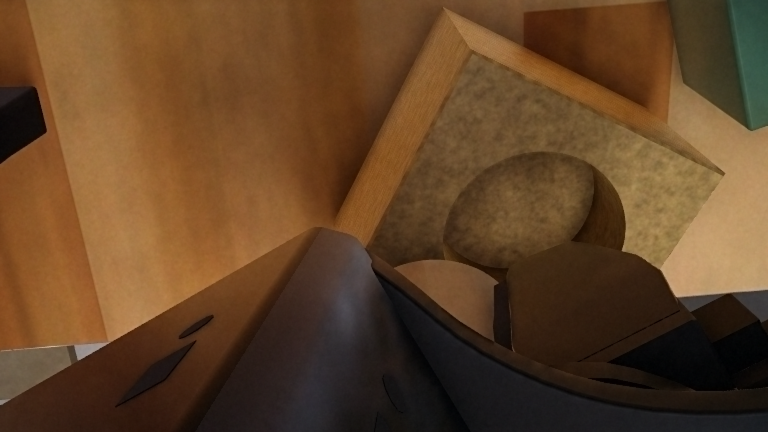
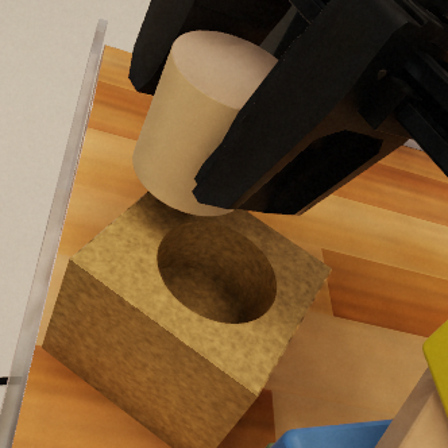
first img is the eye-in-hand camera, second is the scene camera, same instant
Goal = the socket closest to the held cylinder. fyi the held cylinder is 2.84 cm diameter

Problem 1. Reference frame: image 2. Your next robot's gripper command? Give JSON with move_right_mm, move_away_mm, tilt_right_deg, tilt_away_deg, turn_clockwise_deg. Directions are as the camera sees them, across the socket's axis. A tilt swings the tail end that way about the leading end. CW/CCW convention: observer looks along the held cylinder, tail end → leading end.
{"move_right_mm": 16.1, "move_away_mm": -13.9, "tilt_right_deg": 0, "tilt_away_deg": -1, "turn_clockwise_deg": 0}
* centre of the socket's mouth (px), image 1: (534, 238)
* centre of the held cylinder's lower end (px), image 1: (430, 341)
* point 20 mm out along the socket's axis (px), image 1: (566, 300)
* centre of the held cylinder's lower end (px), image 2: (190, 172)
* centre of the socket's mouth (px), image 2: (218, 269)
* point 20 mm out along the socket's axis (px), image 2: (251, 211)
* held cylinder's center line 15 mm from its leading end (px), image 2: (212, 124)
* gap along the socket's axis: 10.6 mm
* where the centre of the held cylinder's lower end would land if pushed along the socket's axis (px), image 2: (176, 203)
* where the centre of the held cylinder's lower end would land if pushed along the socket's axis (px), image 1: (424, 306)
